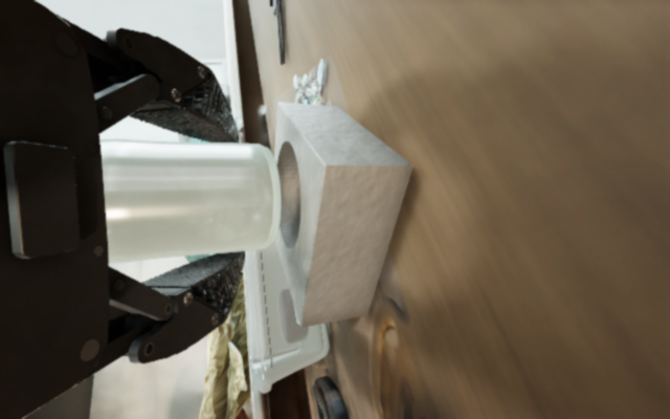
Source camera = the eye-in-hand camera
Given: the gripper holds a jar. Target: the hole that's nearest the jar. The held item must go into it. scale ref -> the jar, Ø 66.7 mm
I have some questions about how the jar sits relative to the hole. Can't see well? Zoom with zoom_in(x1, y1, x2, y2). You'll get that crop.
zoom_in(70, 70, 390, 390)
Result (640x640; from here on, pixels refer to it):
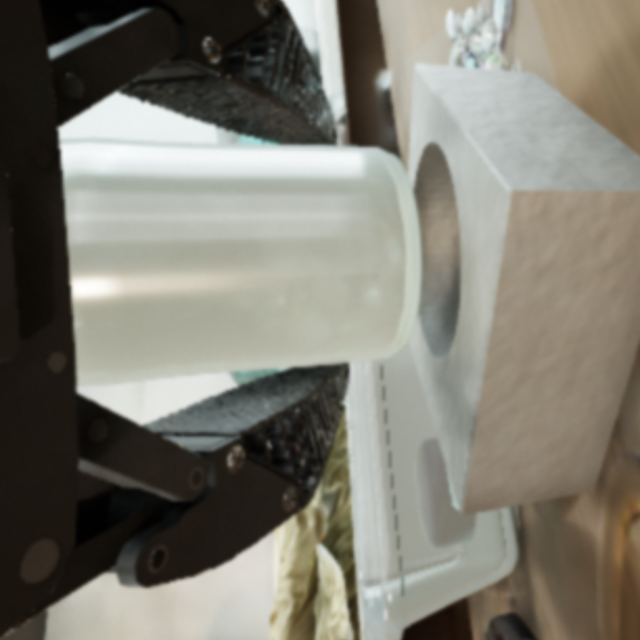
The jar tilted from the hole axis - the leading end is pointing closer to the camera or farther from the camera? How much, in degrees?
Farther, 4°
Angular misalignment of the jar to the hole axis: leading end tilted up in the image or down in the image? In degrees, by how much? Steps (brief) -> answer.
Leading end at (399, 253)
50 mm back along its center line: (227, 258)
If it were straight, that would be at (228, 259)
The difference has a component of 0.3 px up in the image
At about 3.44 px/mm, that's 0.3 / 3.44 = 0.1 mm
Its rear end leans asin(0.1 / 50) = 0° that way
Answer: 0°
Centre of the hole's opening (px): (432, 251)
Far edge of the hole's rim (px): (411, 252)
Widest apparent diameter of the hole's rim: 218 px
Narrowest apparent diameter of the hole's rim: 49 px
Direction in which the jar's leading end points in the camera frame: [0.90, -0.05, 0.43]
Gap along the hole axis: 8.7 mm
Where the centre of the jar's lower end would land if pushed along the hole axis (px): (425, 252)
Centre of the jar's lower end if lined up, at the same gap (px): (404, 252)
